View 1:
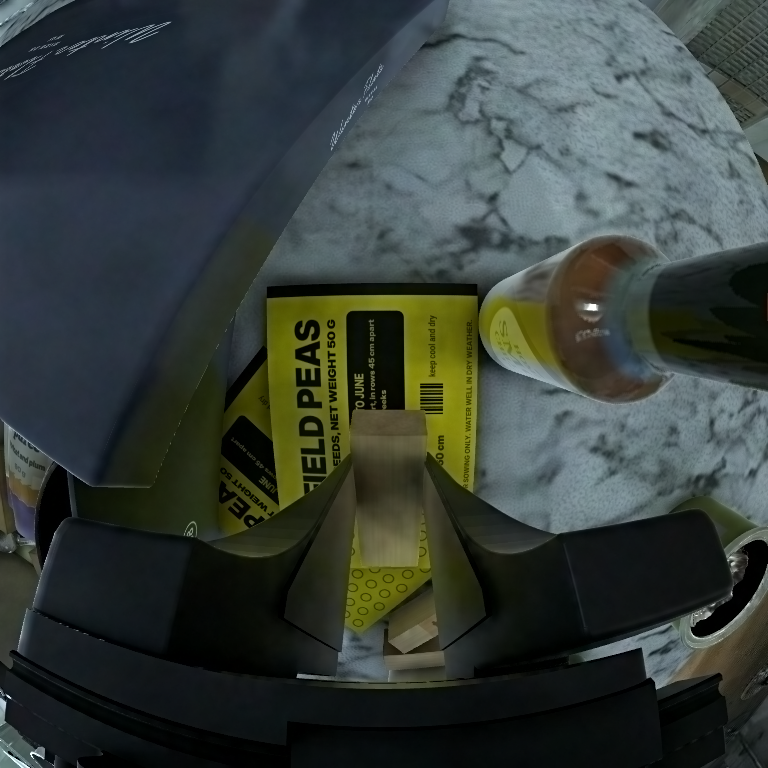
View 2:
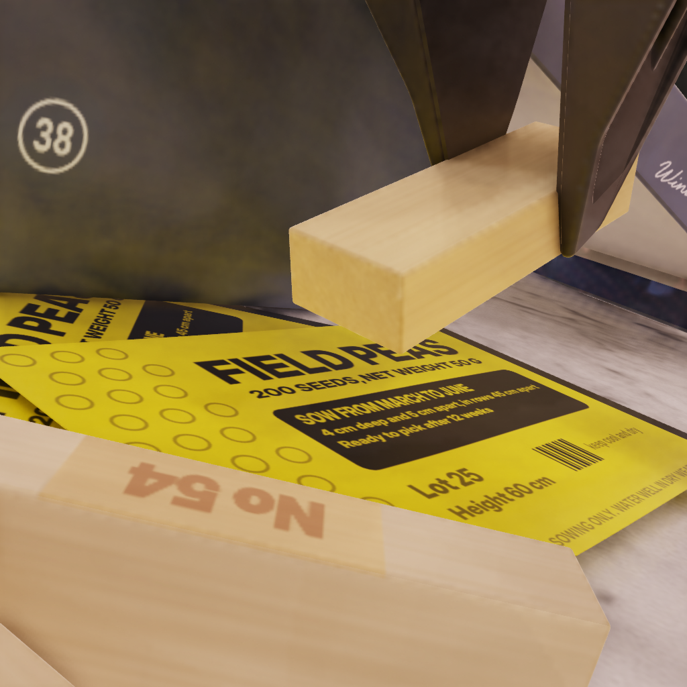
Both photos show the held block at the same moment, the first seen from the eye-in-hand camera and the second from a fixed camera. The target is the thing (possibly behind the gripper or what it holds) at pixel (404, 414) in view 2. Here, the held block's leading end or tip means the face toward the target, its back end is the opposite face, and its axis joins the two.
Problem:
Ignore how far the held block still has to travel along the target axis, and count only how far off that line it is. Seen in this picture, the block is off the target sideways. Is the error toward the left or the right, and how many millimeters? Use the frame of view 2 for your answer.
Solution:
Toward the right, 5 mm
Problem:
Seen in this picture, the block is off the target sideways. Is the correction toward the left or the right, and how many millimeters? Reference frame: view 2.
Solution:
Toward the left, 5 mm
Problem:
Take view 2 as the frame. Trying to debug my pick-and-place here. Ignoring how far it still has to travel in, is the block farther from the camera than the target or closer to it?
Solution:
Closer
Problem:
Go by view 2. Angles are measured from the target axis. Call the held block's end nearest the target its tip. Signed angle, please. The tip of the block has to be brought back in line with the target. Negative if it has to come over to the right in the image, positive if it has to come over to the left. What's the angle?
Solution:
11°
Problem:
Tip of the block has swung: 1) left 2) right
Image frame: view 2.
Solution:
2
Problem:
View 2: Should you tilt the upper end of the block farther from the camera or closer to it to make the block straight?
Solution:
farther
